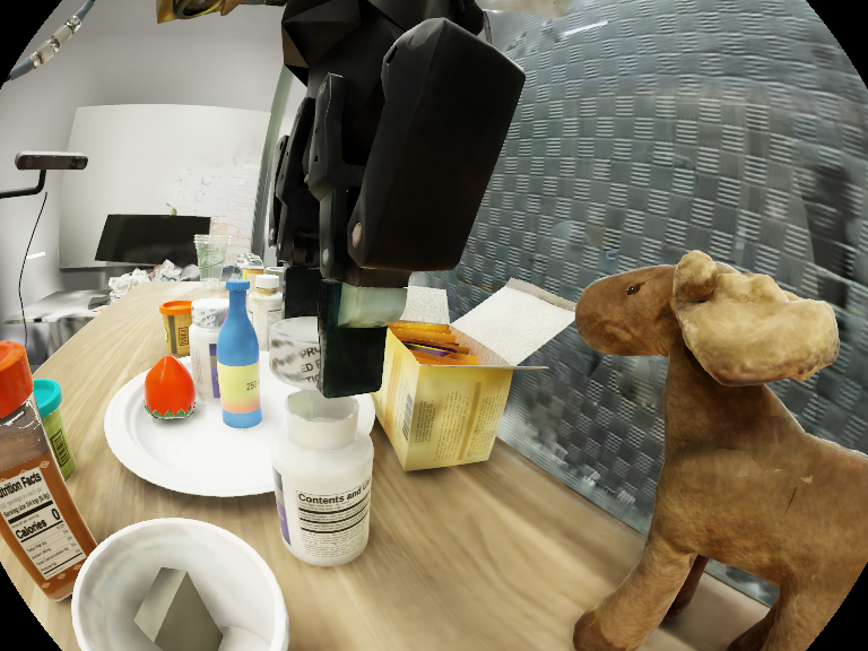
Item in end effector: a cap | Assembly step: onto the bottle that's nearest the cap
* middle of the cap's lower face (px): (317, 370)
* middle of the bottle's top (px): (321, 403)
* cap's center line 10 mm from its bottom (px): (318, 345)
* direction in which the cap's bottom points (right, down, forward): [-0.14, 0.97, 0.22]
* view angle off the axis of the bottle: 62°
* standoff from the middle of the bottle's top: 14.8 mm
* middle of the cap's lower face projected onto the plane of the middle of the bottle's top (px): (317, 404)

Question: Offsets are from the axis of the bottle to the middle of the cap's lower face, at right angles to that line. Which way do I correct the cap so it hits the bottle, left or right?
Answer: right

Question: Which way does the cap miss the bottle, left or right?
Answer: left
